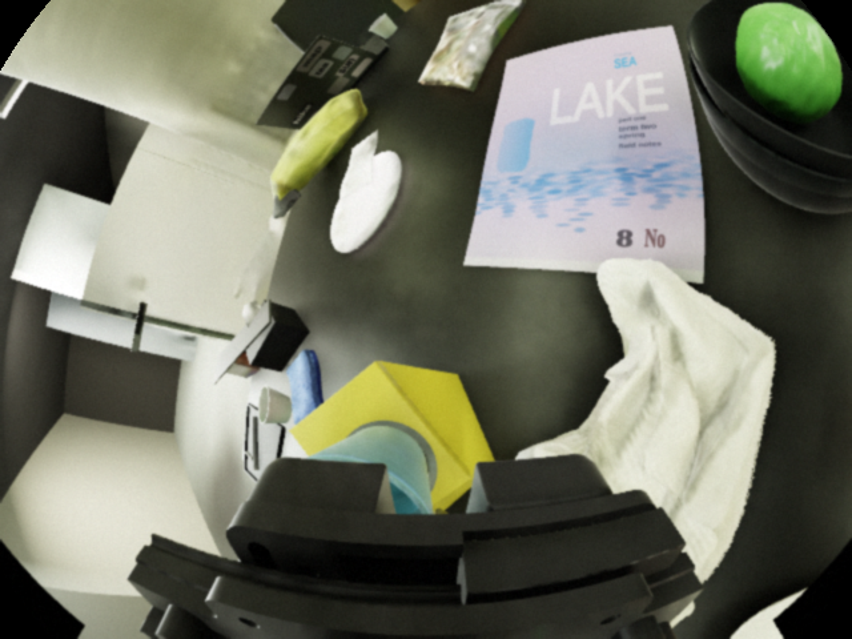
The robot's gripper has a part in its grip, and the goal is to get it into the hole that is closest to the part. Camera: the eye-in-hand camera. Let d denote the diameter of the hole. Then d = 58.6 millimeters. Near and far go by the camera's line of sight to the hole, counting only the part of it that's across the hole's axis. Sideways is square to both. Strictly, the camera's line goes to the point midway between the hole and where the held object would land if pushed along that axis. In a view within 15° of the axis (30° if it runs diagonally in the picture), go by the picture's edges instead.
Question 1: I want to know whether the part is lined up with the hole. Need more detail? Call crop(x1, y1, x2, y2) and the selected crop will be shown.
crop(280, 380, 440, 540)
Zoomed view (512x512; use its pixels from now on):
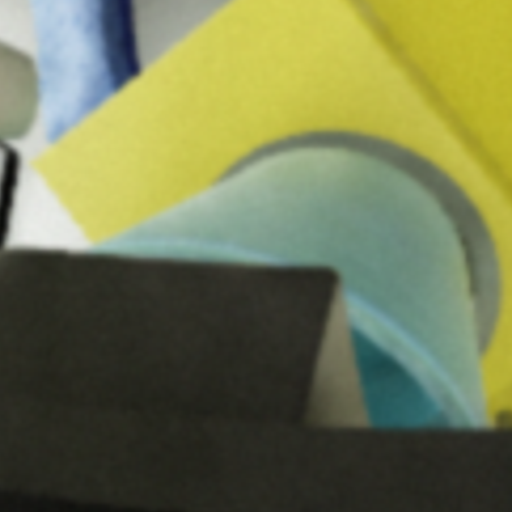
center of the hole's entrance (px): [338, 285]
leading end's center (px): [333, 270]
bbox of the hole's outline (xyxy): [208, 157, 473, 404]
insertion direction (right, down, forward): [0.05, 0.10, 0.99]
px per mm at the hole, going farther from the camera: 4.2
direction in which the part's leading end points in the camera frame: [0.10, 0.00, 1.00]
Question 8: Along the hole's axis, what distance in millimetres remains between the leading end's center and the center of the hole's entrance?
Can't tell exactly at this size: roughly 4 to 29 mm. A closer look would help.
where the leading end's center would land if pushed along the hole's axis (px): [343, 253]
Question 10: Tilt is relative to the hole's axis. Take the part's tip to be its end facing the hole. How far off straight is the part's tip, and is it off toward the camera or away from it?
6°, toward the camera
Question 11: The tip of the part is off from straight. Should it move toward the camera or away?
away
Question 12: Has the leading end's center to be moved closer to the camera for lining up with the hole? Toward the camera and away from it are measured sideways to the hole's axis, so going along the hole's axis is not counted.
no
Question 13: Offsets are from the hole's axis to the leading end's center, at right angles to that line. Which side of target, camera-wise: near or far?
Near.
